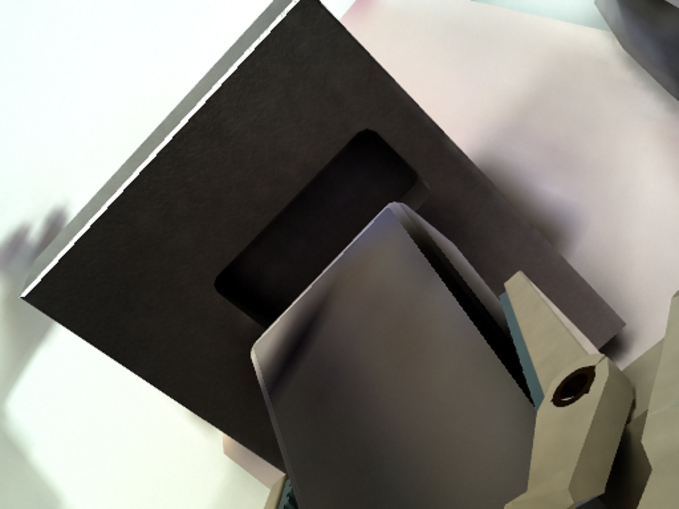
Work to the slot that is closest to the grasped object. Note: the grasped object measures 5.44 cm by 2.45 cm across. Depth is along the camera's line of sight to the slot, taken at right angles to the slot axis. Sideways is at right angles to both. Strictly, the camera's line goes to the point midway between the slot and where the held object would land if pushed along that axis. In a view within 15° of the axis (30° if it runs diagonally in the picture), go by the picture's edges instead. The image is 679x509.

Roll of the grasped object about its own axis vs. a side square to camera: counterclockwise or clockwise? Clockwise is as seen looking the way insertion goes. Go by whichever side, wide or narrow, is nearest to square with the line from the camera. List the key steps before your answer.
Across its leading end, its midline runs from [280, 364] to [422, 220]
Square to the camera, that would run from [257, 343] to [440, 245]
So it's rolled about 22° counterclockwise
So: Counterclockwise
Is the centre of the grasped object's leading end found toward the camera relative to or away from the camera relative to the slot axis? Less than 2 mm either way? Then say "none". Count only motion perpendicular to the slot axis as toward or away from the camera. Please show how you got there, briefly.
Leading end at [349, 294], slot at [322, 238]
Gap along the axis ≈ 3.0 mm
Pushed straight in, it lands at [346, 289]
Its miss has a component of 56.7 px away from the camera
Scale that way ≈ 3.55 px/mm
Offset = 56.7 / 3.55 = 16.0 mm
So: Away
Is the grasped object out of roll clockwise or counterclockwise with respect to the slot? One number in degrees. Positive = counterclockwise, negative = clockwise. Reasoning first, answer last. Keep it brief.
Across its leading end, its midline runs from [280, 364] to [422, 220]
Matched to the slot, that would run from [277, 362] to [425, 223]
So it's rolled about 3° counterclockwise
So: 3
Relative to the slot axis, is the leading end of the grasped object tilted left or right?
Left
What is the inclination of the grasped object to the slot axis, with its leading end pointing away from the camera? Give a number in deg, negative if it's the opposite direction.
-10
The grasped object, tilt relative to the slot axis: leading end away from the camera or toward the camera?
Toward
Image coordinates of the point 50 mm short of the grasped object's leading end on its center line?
[425, 436]
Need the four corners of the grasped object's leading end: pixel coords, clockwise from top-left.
[391, 195], [450, 243], [311, 381], [247, 346]
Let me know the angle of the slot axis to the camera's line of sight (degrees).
25°
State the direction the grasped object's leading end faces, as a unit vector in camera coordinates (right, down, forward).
[-0.29, -0.52, 0.80]
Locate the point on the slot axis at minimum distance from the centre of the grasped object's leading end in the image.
[324, 242]
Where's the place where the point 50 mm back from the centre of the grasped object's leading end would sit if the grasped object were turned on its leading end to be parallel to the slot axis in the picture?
[401, 411]
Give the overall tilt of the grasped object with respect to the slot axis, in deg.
11°
